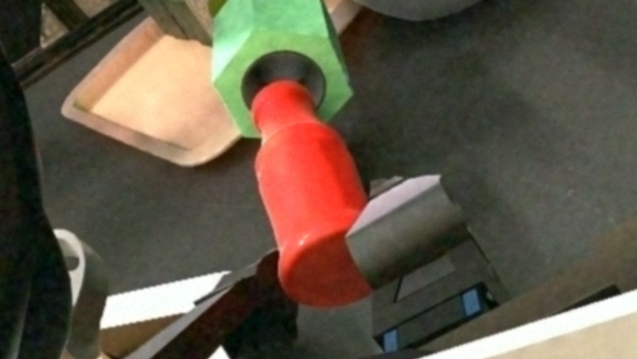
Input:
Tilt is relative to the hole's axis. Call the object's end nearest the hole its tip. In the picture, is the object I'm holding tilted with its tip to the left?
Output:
Yes

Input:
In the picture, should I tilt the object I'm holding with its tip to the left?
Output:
No

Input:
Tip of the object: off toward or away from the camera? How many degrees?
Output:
Toward, 5°

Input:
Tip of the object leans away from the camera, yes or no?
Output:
No

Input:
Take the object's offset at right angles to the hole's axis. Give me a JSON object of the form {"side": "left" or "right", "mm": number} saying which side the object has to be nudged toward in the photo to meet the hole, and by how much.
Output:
{"side": "right", "mm": 1.5}

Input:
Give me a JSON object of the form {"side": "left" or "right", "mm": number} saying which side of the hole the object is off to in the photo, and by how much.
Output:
{"side": "left", "mm": 1.5}

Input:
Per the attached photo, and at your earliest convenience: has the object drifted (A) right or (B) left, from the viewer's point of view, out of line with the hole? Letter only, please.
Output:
B
